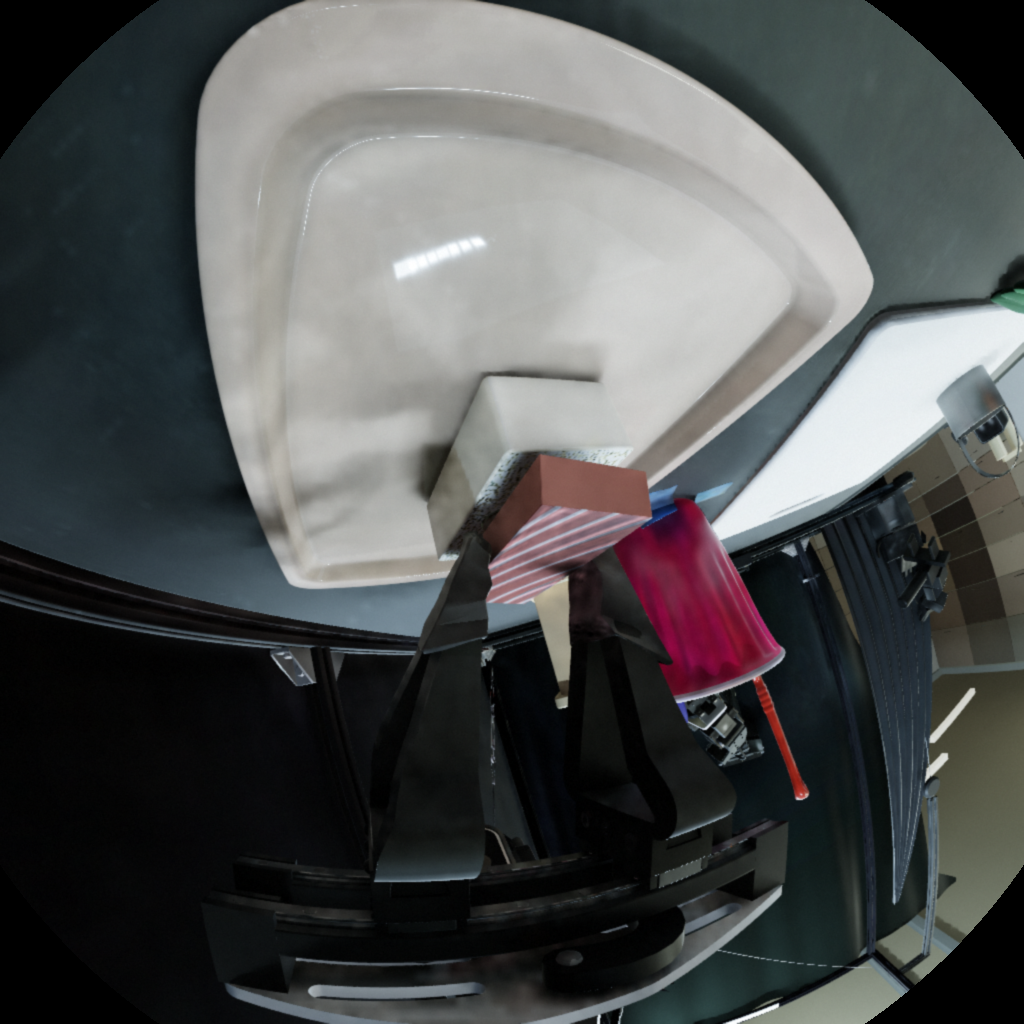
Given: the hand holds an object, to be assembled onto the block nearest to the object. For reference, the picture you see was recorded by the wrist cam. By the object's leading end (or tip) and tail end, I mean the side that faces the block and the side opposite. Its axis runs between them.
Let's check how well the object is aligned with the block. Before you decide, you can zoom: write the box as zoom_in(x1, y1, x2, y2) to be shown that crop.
zoom_in(270, 280, 700, 710)
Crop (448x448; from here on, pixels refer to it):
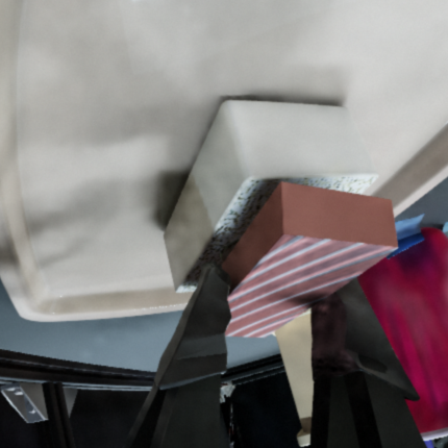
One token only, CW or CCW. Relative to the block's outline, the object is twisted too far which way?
CCW
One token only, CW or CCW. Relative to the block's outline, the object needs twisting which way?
CW
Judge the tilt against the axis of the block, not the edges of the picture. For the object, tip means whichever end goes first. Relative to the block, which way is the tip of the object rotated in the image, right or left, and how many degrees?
Right, 12.8 degrees
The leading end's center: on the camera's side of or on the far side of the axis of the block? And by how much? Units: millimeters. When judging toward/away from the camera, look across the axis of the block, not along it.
Camera's side, 7.7 mm
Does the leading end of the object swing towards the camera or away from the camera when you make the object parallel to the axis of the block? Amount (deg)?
Towards, 5.4 deg
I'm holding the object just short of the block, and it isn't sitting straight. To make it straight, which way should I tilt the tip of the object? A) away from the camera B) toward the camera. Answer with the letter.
B
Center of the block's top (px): (261, 247)
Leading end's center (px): (269, 264)
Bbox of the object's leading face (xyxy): [194, 180, 392, 308]
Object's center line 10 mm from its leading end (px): (271, 301)
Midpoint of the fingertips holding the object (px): (272, 267)
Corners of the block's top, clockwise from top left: (250, 180), (384, 178), (267, 283), (172, 297)
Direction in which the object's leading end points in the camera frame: [-0.03, -0.91, 0.42]
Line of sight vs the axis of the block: 70.7 deg
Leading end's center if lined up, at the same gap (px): (269, 273)
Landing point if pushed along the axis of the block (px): (261, 237)
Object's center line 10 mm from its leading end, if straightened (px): (280, 300)
